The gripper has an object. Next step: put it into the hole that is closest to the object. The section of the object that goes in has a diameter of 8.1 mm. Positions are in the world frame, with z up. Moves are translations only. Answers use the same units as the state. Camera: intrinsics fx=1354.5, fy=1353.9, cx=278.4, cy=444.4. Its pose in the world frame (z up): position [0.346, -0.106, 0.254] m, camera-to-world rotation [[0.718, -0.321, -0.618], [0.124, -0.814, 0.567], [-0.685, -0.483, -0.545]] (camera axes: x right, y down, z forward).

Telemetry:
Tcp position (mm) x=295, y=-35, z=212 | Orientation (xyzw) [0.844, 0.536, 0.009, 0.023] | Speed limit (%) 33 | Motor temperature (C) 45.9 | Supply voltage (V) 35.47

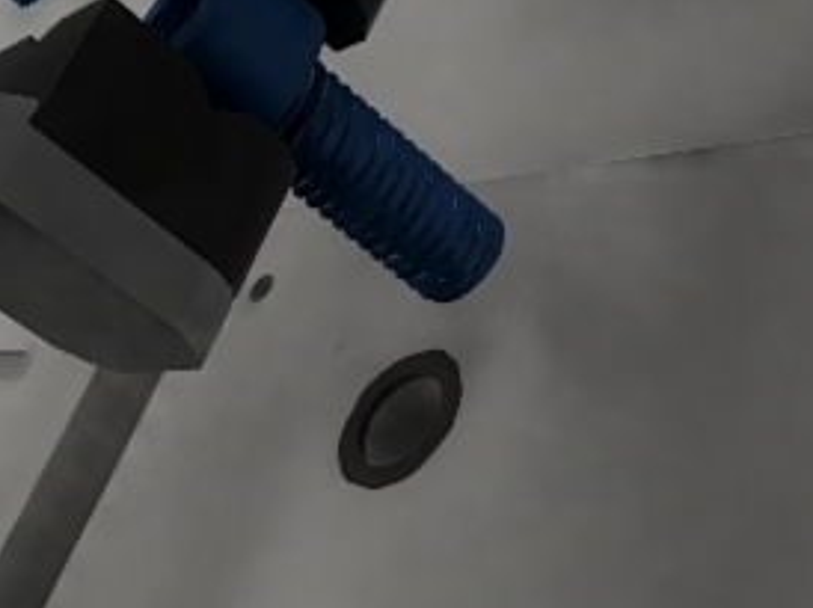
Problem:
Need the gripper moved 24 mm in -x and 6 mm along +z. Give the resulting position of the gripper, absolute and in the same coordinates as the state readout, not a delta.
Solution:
x=271, y=-35, z=218
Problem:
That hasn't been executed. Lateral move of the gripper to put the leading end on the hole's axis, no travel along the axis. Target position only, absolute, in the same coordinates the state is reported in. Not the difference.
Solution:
x=283, y=-40, z=212
